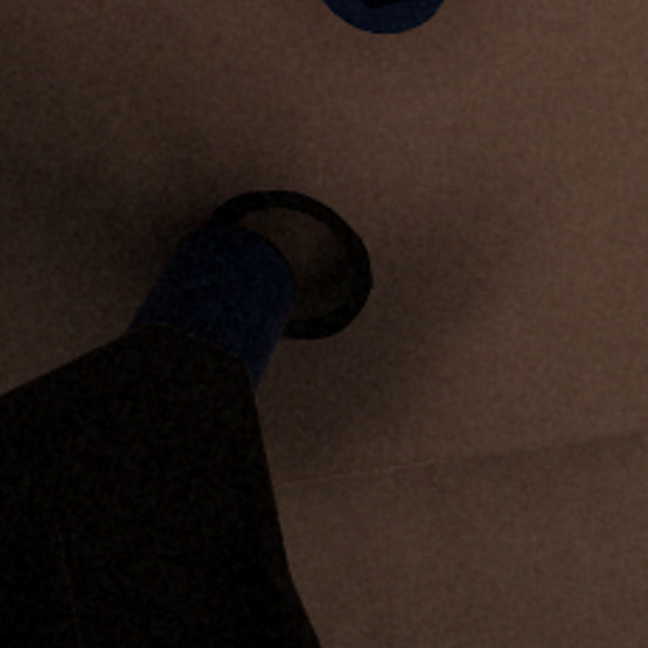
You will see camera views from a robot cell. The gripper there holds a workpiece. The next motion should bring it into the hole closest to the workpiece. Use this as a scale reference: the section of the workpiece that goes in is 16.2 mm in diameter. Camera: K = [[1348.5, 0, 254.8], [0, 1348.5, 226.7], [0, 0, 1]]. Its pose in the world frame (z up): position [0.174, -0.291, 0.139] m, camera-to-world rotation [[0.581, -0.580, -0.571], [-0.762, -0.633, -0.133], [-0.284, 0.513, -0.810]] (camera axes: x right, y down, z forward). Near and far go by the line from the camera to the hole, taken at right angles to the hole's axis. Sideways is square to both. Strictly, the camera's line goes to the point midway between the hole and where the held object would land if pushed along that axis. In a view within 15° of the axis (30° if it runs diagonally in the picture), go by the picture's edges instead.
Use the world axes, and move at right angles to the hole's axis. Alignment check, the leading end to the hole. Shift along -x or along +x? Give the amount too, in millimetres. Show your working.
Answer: Move right ≈ 5.1 mm, along [0.26, -0.97, 0.00]
Move to the far side ≈ -1.6 mm, along [-0.97, -0.26, 0.00]
x: 5.1 × 0.26 + -1.6 × -0.97 = 2.9 mm
So: 2.9 mm +x
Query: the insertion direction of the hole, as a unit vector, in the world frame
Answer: [0.00, 0.00, -1.00]
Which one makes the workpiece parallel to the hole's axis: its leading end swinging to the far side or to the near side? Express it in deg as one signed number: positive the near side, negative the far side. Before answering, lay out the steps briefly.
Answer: Leading end at (233, 278)
10 mm back along its center line: (209, 325)
If it were straight, that would be at (207, 325)
The difference has a component of 0.8 px to the near side
At about 6.58 px/mm, that's 0.8 / 6.58 = 0.1 mm
Its tail end leans asin(0.1 / 10) = 1° that way, so its leading end points to the far side
So: 1
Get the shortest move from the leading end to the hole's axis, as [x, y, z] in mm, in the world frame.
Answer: [2.9, -4.5, 0.0]
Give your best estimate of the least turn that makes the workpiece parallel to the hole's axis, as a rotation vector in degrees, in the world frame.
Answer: [0, -1, 0]
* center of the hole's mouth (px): (286, 267)
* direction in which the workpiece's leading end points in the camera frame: [0.27, -0.51, 0.82]
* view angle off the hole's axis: 37°
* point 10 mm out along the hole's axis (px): (263, 312)
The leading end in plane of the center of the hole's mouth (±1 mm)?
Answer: no
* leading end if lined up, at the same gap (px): (275, 288)
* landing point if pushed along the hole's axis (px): (245, 257)
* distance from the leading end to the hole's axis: 5.3 mm
